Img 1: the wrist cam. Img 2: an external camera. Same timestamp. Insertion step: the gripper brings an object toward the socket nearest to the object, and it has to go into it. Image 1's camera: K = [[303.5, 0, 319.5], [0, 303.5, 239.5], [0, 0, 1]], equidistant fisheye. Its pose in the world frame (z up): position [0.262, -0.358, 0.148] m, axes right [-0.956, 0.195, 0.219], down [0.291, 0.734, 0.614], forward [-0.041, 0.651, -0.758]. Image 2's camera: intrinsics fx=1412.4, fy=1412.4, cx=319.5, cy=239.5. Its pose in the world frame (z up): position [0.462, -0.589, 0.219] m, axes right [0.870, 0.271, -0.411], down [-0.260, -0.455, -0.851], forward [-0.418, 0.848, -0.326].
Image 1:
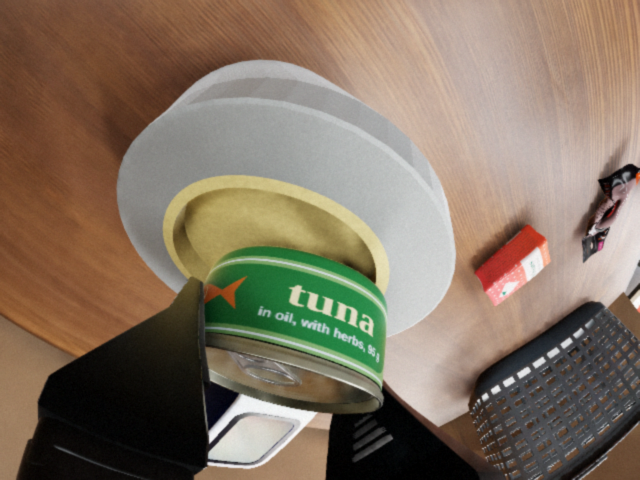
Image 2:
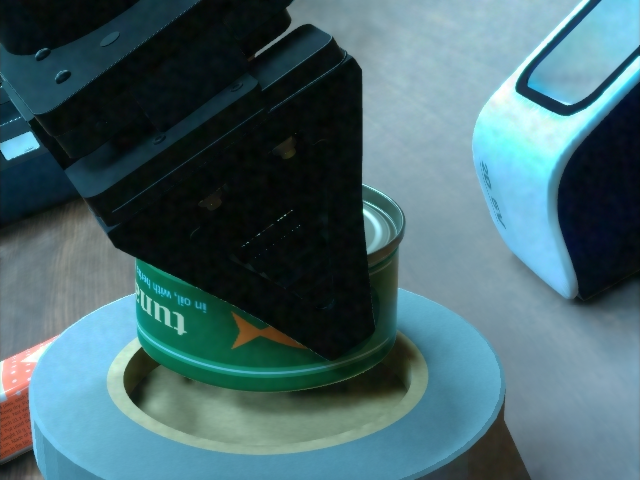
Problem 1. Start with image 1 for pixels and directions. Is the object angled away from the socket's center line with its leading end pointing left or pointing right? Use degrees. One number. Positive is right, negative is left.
1
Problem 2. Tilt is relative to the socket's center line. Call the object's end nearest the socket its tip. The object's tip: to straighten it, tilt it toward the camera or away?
Away, by 2°.
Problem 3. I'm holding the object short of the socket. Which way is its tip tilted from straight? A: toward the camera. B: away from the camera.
A
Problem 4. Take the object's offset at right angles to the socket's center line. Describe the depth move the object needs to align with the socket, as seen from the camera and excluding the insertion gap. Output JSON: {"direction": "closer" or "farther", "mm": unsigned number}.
{"direction": "closer", "mm": 13.4}
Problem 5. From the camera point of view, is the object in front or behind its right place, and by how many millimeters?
Behind, 13.4 mm
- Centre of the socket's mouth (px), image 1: (268,272)
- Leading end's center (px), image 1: (296,301)
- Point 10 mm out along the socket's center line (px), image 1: (260,295)
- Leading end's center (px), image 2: (267,333)
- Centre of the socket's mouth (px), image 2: (268,369)
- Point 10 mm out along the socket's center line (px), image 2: (267,336)
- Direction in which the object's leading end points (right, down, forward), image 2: [-0.02, 0.92, 0.39]
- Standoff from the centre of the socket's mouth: 1.0 mm
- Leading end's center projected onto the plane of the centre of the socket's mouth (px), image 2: (267,336)
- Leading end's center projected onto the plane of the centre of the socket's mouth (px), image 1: (297,299)
